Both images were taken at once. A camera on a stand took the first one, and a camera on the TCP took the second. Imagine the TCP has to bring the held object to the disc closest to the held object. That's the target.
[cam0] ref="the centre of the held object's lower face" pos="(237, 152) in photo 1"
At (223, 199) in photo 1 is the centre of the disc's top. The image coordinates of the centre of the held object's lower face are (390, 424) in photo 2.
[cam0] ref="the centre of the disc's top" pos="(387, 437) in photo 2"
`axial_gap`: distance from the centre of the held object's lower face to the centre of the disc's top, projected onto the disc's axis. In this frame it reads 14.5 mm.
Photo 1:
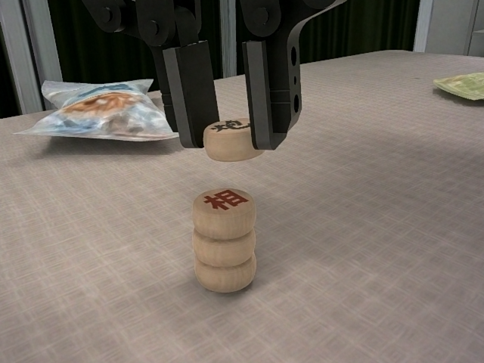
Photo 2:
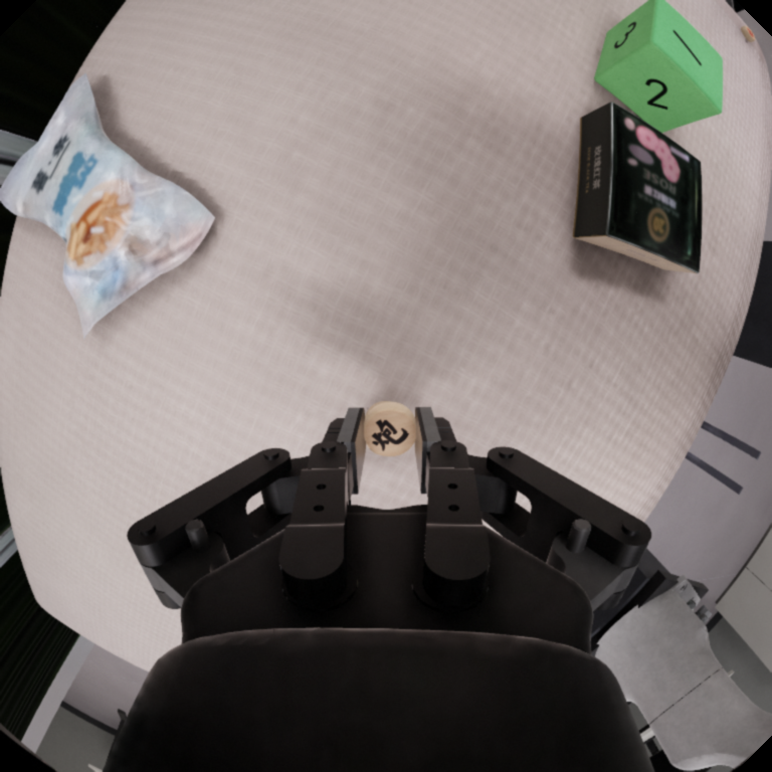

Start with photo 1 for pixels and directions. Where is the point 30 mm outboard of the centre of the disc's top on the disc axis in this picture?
(220, 122)
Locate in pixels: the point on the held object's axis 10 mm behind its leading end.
(234, 127)
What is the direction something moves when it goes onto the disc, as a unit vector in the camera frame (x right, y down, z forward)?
[0.02, 0.91, 0.42]
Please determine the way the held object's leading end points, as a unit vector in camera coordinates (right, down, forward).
[0.11, 0.92, 0.39]
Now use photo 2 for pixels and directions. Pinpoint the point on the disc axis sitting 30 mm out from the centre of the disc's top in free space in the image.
(393, 465)
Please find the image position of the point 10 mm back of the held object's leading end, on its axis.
(390, 433)
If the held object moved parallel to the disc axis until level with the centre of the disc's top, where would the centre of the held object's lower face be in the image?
(387, 413)
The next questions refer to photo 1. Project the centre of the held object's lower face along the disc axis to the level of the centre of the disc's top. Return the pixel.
(237, 186)
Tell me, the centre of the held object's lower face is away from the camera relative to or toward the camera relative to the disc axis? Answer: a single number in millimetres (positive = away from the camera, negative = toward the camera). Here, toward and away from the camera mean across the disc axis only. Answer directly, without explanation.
11.9
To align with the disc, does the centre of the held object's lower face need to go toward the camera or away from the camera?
toward
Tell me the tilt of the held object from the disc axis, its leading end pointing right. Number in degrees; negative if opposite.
5.5
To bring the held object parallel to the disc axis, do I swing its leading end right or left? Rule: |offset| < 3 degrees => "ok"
left
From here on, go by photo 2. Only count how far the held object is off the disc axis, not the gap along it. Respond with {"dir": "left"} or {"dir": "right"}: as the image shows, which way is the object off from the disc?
{"dir": "right"}
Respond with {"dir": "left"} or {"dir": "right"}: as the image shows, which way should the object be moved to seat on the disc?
{"dir": "left"}
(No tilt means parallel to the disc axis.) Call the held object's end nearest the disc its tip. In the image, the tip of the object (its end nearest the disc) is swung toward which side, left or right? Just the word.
right
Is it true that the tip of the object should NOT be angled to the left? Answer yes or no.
no
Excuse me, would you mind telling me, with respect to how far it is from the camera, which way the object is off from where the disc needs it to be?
Too near the camera
